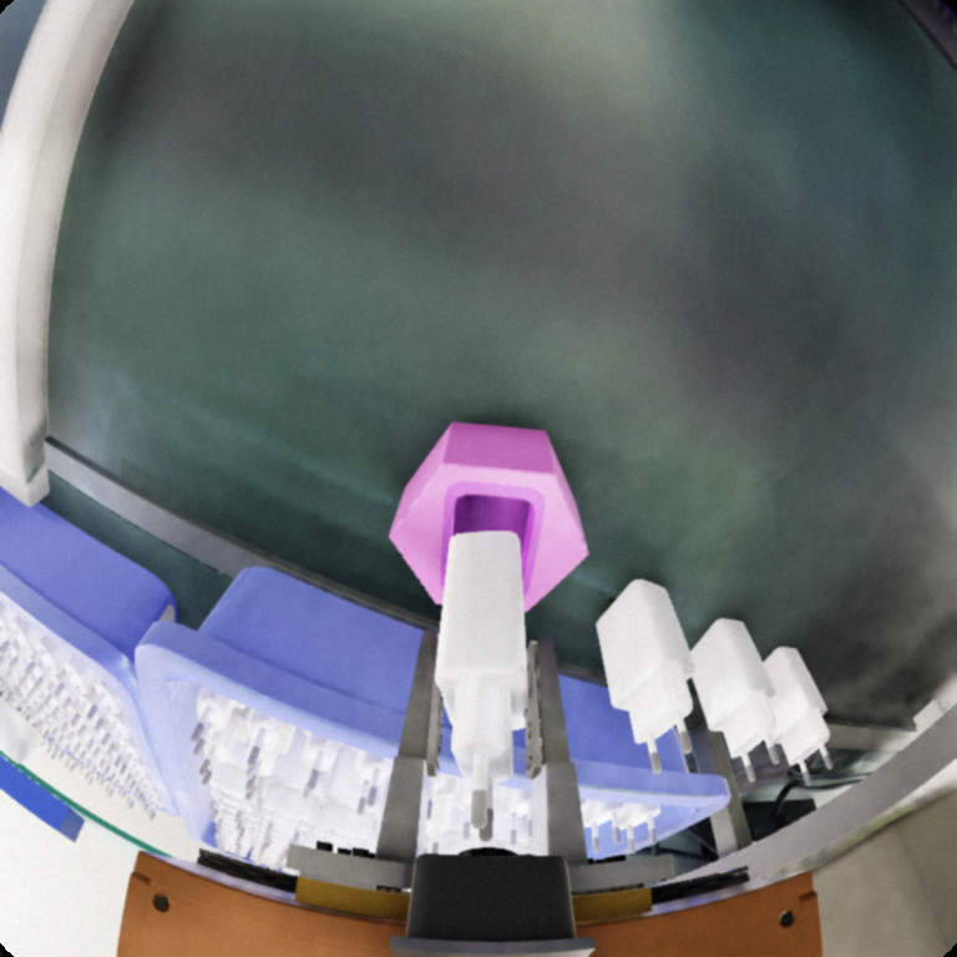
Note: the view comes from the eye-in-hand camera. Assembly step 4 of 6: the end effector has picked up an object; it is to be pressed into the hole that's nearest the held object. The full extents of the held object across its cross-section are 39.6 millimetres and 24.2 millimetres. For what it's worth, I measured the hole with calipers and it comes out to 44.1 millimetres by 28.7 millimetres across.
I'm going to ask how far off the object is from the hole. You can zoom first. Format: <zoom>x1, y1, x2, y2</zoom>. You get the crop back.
<zoom>120, 350, 670, 900</zoom>
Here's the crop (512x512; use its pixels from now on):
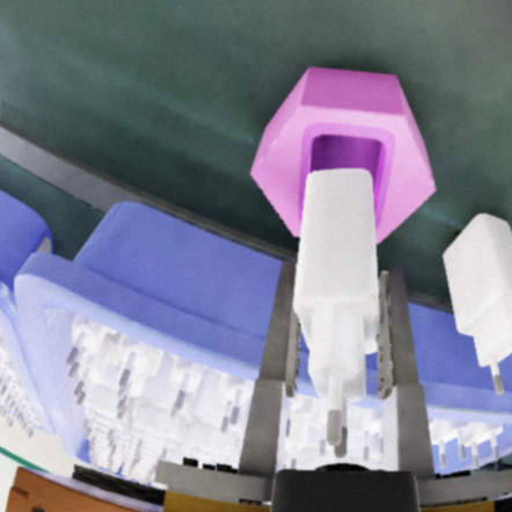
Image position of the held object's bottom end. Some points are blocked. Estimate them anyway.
(342, 205)
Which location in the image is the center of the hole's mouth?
(343, 183)
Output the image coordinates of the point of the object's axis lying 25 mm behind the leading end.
(341, 256)
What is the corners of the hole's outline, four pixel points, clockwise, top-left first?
(310, 132), (388, 139), (372, 227), (304, 221)
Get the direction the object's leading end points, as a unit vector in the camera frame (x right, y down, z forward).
[0.03, -0.57, 0.82]
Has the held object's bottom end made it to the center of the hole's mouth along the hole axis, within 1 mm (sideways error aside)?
no
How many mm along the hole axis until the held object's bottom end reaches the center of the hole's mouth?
6 mm
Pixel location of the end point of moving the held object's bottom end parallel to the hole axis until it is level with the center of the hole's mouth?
(342, 194)
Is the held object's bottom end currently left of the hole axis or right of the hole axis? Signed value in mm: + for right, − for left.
0
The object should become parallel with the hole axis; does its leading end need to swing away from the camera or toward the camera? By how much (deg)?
6° away
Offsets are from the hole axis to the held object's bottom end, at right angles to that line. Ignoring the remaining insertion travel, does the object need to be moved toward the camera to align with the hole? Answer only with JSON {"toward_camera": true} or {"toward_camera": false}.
{"toward_camera": true}
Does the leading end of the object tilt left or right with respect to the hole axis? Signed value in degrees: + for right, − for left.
-1
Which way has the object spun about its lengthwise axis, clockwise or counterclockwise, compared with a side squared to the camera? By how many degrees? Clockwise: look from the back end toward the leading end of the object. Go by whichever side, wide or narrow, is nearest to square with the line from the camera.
6° counterclockwise
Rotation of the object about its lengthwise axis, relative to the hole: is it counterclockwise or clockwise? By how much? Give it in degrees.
11° counterclockwise
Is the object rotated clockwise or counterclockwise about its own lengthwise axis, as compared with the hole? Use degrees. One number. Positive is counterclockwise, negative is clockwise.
11
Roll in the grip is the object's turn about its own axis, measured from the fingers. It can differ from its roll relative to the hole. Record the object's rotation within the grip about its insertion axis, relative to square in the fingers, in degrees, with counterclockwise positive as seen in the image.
+8°
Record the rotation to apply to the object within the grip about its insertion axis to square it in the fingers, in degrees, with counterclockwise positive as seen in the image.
-8°
